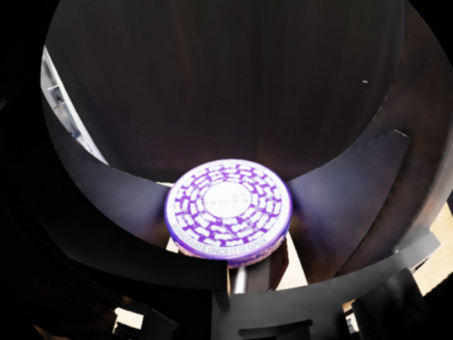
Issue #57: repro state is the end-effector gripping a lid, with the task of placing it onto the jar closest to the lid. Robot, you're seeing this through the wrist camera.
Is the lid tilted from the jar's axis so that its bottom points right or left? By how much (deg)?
0°
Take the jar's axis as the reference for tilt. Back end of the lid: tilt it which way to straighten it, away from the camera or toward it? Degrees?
Toward the camera, 10°
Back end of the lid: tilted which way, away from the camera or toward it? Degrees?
Away from the camera, 10°
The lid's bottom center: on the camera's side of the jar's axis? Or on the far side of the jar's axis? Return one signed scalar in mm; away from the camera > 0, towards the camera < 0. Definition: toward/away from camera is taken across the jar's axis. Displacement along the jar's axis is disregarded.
22.0
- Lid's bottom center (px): (228, 208)
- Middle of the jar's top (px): (232, 252)
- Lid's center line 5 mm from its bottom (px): (227, 202)
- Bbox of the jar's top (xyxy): [177, 203, 289, 307]
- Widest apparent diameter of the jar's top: 112 px
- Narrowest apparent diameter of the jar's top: 104 px
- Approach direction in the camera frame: [0.06, 0.66, 0.75]
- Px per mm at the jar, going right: 1.9
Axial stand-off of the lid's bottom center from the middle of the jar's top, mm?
Can't tell exactly when looking along the axis: about 5 to 16 mm. A look from the side would settle it.
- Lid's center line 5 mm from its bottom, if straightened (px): (227, 203)
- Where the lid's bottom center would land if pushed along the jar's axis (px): (228, 215)
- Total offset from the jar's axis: 22.0 mm
